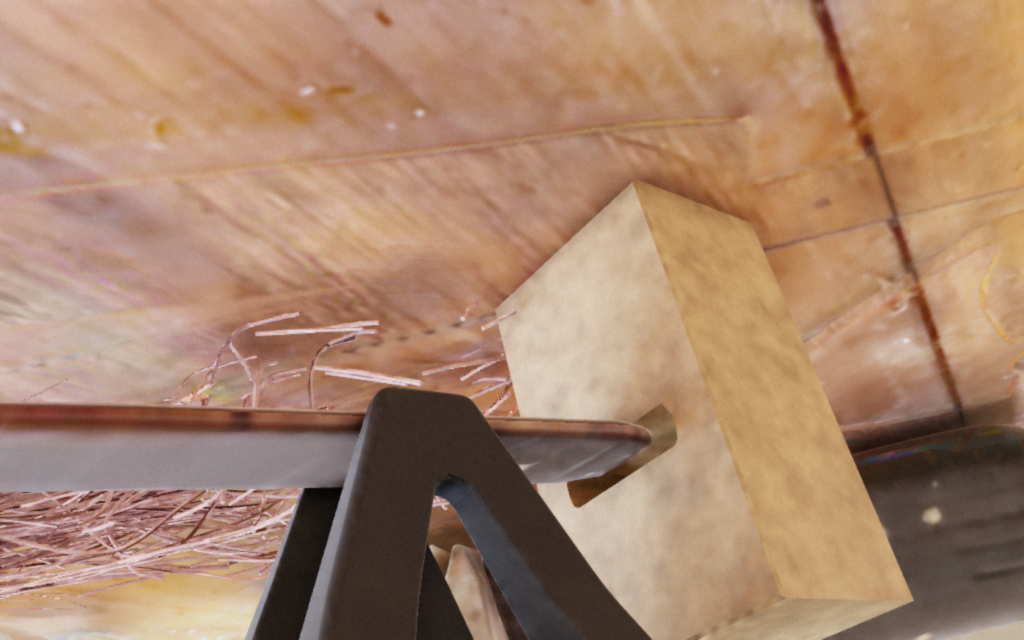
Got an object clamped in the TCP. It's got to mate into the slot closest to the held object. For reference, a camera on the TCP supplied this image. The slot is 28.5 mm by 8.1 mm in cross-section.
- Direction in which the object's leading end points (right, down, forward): [0.82, 0.08, 0.56]
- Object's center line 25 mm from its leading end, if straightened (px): (512, 438)
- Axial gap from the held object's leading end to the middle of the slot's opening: 0.0017 m

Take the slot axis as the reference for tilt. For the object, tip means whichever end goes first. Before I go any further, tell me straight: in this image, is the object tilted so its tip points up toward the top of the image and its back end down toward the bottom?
Yes

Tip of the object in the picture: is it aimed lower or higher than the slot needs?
higher
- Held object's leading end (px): (625, 454)

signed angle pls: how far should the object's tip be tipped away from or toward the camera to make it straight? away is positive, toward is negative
+3.2°
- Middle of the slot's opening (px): (618, 457)
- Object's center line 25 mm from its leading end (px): (506, 453)

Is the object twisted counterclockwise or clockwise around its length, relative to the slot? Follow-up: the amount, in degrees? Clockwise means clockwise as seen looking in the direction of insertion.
6.0° clockwise

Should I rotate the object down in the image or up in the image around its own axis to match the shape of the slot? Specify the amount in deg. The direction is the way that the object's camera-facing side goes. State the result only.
6.0° up

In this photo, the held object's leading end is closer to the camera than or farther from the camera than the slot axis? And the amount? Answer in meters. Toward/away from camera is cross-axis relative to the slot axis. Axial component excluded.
0.0034 m closer
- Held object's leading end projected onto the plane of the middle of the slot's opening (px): (632, 455)
